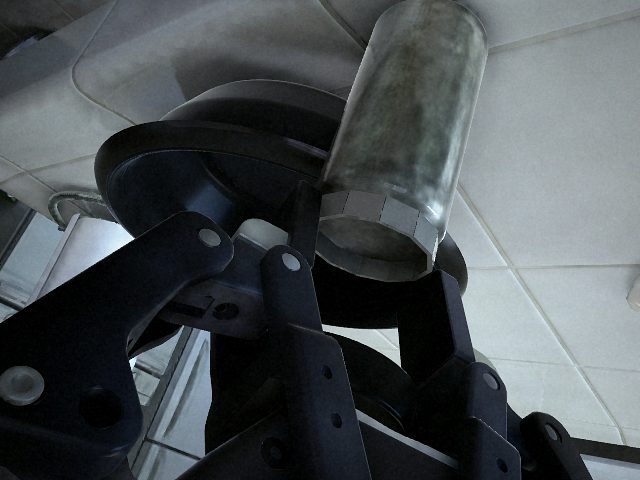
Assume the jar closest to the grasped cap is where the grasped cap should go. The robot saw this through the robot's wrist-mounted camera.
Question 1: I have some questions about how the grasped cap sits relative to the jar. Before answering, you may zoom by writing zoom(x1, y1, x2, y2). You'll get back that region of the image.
zoom(100, 110, 470, 480)
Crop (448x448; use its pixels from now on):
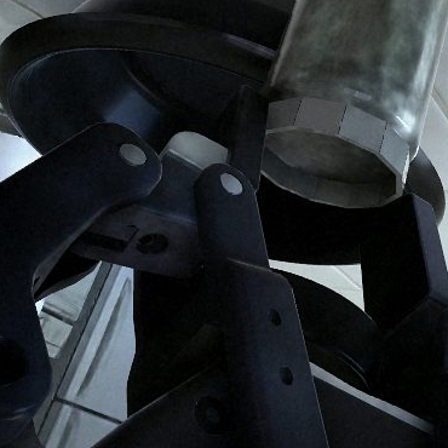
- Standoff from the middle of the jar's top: 38.2 mm
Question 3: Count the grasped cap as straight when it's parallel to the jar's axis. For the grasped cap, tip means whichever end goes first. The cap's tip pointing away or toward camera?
away
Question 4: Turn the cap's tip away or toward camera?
toward
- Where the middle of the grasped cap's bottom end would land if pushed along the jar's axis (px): (325, 165)
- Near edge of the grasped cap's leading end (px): (294, 272)
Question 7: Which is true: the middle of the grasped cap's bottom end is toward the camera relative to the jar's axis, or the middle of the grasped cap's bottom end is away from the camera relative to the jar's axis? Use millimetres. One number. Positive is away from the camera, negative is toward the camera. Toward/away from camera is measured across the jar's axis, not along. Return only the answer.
-3.0
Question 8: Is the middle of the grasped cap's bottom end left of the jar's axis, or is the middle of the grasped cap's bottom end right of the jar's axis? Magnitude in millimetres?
0.2 mm right
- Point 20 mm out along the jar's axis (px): (300, 247)
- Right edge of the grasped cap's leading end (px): (382, 356)
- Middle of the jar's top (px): (323, 170)
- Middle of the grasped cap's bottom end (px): (279, 322)
